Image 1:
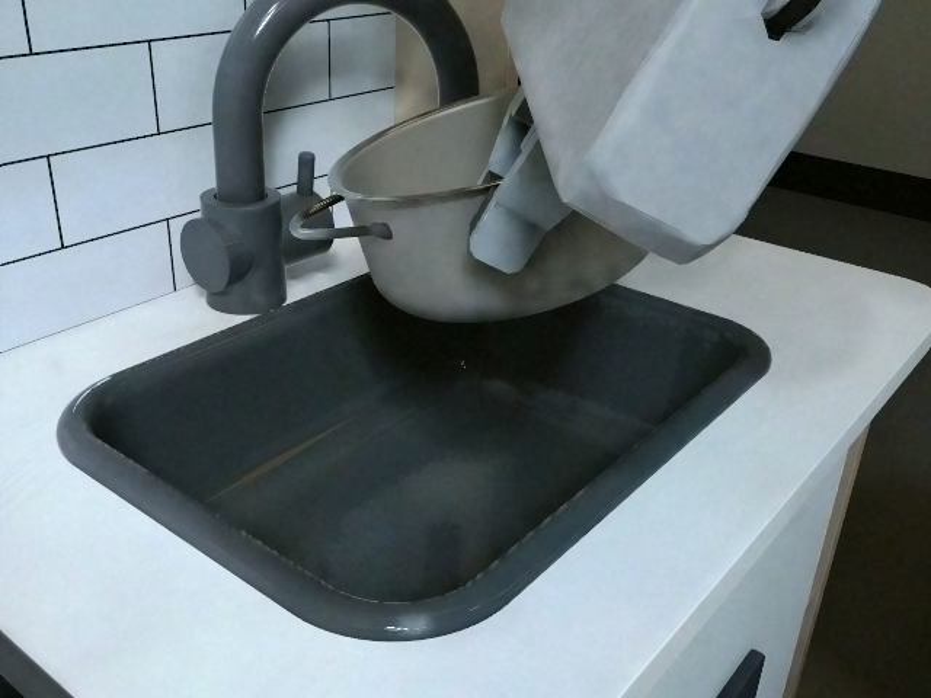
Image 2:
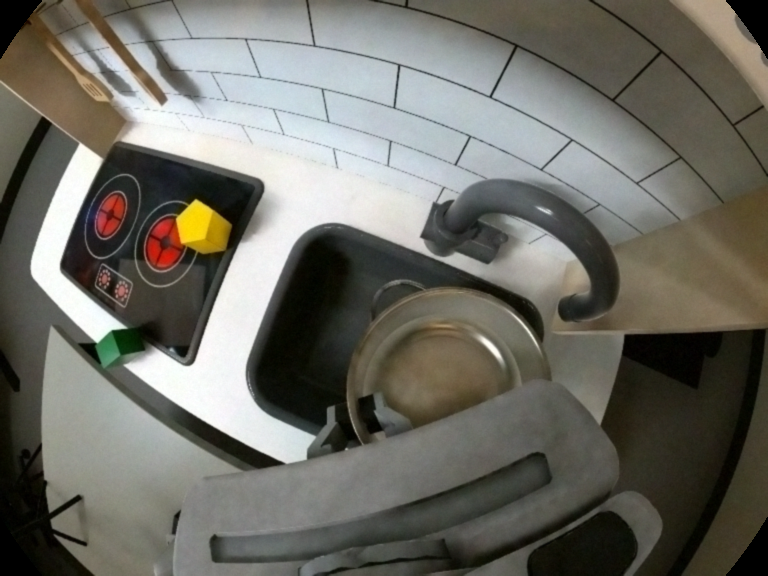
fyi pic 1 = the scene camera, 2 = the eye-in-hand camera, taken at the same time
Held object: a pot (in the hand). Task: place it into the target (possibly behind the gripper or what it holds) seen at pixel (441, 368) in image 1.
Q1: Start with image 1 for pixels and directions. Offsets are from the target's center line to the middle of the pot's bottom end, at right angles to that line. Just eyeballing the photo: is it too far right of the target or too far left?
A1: It's too far right.
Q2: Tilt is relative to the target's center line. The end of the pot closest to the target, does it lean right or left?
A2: It leans right.
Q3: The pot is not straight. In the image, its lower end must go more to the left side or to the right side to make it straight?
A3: left
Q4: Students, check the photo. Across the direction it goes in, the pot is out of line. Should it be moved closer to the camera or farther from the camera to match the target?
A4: Closer
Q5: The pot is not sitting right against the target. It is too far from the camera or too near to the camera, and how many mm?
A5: Too far from the camera, by 19.8 mm.
